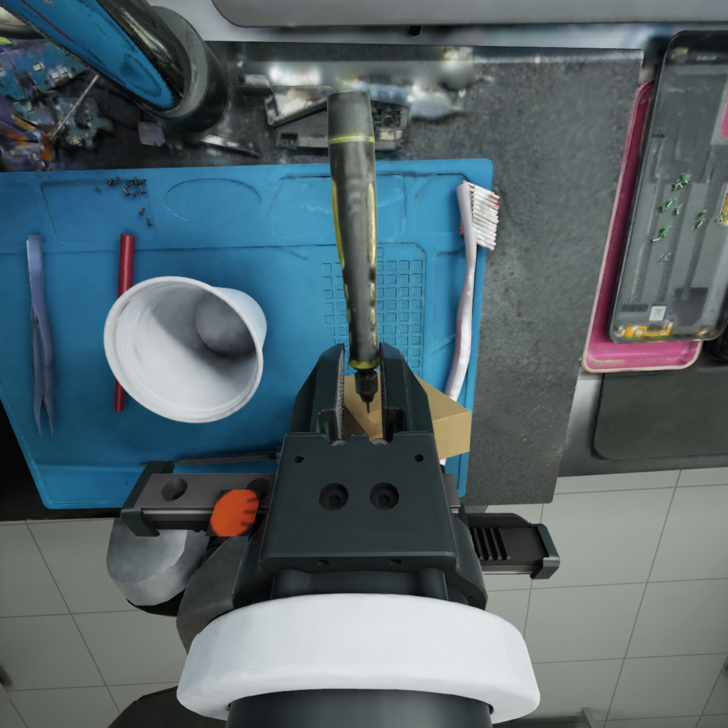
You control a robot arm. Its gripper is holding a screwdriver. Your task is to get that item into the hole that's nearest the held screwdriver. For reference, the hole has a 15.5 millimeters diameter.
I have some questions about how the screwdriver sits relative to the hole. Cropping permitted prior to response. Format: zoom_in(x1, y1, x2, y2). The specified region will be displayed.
zoom_in(310, 320, 450, 460)
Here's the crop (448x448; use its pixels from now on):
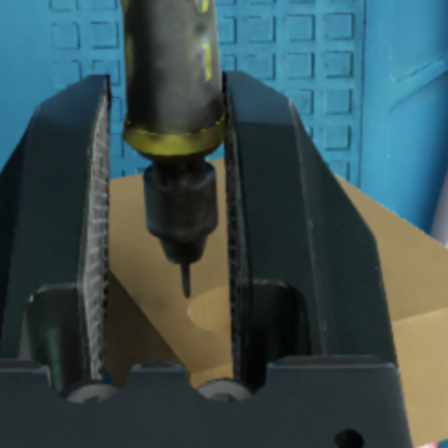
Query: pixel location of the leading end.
(187, 296)
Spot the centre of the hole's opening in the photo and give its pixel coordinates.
(238, 308)
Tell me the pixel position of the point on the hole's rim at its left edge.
(187, 311)
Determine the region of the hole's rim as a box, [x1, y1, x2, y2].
[187, 285, 289, 334]
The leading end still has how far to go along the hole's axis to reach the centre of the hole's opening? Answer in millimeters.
2.6 mm
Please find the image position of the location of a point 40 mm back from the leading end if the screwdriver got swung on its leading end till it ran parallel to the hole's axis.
(171, 38)
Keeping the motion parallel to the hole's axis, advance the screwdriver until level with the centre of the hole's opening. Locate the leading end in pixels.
(188, 312)
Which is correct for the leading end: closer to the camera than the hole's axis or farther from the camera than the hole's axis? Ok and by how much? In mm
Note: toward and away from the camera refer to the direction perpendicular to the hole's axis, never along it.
closer, 0.3 mm
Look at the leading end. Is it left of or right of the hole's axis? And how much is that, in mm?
left, 7.7 mm
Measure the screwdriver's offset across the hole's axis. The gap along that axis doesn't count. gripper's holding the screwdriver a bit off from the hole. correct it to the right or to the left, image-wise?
to the right
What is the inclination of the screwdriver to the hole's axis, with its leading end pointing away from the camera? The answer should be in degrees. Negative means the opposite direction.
6.4
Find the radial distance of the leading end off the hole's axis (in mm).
7.7 mm
